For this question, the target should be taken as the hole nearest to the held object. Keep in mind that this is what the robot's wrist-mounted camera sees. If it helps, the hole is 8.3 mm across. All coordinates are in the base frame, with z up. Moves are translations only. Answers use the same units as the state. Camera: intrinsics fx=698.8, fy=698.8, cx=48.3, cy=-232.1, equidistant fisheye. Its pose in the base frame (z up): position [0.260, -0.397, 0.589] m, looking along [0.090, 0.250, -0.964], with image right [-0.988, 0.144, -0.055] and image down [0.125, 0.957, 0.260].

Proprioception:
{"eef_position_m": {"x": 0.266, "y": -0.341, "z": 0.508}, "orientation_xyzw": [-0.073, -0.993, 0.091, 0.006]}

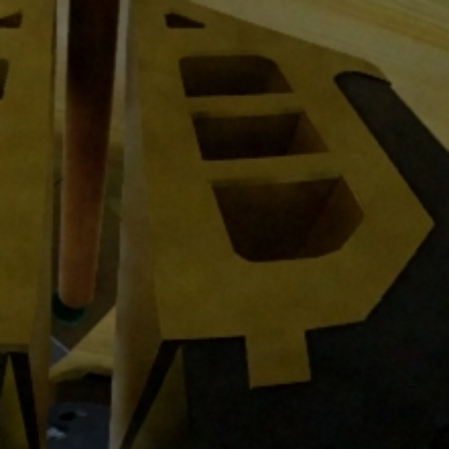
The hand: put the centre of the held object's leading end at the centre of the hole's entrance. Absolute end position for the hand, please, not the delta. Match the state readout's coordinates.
{"x": 0.268, "y": -0.337, "z": 0.508}
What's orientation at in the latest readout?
[-0.073, -0.993, 0.091, 0.006]
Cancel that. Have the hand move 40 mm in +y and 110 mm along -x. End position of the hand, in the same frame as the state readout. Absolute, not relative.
{"x": 0.156, "y": -0.301, "z": 0.508}
